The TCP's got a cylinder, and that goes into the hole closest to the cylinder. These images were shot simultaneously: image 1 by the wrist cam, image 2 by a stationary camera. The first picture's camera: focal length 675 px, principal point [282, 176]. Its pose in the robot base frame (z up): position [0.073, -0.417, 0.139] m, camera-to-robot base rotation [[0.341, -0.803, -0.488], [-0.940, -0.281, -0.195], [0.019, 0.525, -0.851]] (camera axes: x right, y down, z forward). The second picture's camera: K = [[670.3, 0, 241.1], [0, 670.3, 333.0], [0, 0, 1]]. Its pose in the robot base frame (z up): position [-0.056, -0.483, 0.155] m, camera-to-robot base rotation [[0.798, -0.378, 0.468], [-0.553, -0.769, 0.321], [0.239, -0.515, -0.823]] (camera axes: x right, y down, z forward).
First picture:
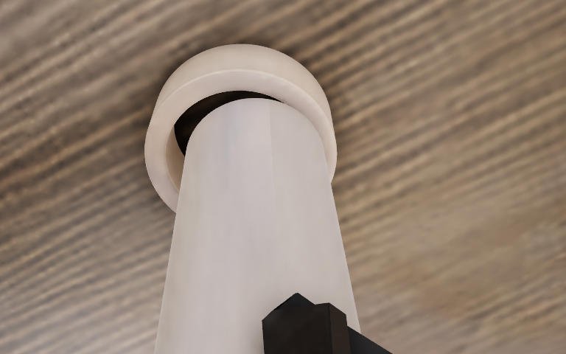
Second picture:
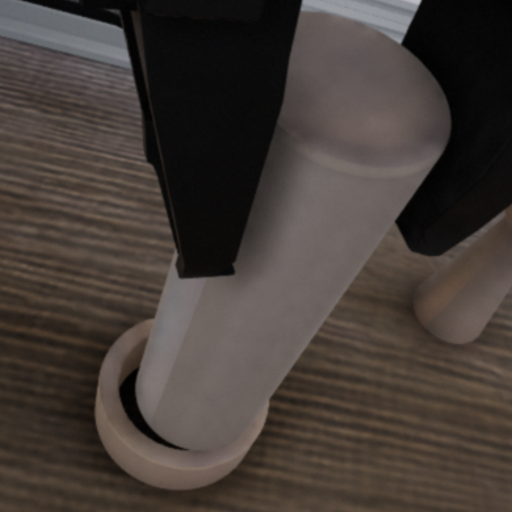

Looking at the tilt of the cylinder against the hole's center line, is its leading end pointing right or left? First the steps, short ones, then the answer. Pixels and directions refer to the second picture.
Leading end at [197, 392]
50 mm back along its center line: [258, 267]
If it were straight, that would be at [250, 264]
The difference has a component of 7.6 px right
At about 5.77 px/mm, that's 7.6 / 5.77 = 1.3 mm
Its back end leans asin(1.3 / 50) = 1° that way, so its leading end points left
=> Left
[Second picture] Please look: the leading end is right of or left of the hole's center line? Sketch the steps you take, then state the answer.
Leading end at [197, 392], hole at [186, 386]
Gap along the axis ≈ 0.5 mm
Pushed straight in, it lands at [197, 393]
Its miss has a component of 12.5 px right
Scale that way ≈ 4.25 px/mm
Offset = 12.5 / 4.25 = 2.9 mm
=> Right
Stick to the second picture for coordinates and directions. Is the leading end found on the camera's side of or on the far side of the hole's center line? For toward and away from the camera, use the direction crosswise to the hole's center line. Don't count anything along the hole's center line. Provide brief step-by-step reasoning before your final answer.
The second picture: leading end at [197, 392], hole at [186, 386]
The first picture: leading end at [255, 160], hole at [241, 160]
Let g be the gap along the axis, d the offset away from the second picture's camera, and s the offset to the right in the second picture
s ≈ 2.9 mm
In the second picture it looks -0.5 mm out along the axis: 0.48 g + 0.88 d - 0.02 s = -0.5
In the first picture it looks -0.1 mm out along the axis: 0.51 g - 0.79 d - 0.34 s = -0.1
Solving: g = 0.5 mm, d = -0.8 mm
=> Camera's side
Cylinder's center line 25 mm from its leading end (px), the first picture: [256, 229]
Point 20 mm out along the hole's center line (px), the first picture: [237, 214]
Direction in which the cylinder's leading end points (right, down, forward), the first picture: [-0.04, -0.52, 0.86]
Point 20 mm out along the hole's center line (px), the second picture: [203, 343]
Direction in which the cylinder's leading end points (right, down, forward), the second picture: [-0.26, 0.51, 0.82]
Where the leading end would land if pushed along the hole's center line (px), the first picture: [255, 159]
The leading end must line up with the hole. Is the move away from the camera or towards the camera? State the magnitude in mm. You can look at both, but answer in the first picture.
0.3 mm away
